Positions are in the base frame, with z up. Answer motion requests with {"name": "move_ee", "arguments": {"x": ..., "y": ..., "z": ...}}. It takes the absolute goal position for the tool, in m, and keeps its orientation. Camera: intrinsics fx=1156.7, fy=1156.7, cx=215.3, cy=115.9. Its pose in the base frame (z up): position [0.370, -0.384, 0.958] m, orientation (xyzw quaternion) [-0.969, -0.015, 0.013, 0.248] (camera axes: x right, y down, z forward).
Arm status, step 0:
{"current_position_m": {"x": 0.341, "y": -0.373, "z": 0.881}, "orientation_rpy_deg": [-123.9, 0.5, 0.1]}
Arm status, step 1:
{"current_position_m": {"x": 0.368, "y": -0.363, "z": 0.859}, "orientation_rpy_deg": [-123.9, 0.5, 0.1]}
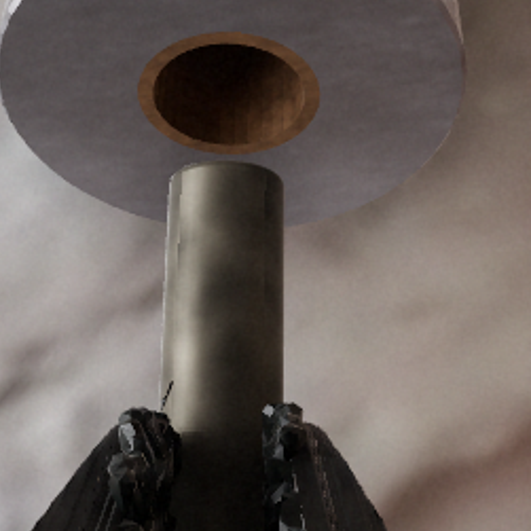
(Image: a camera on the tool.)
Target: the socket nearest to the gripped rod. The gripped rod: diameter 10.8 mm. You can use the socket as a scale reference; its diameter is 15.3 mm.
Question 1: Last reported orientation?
[-123.9, 0.5, 0.1]

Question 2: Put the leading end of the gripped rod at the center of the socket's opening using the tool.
{"name": "move_ee", "arguments": {"x": 0.368, "y": -0.353, "z": 0.856}}

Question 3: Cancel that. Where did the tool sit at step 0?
{"x": 0.341, "y": -0.373, "z": 0.881}
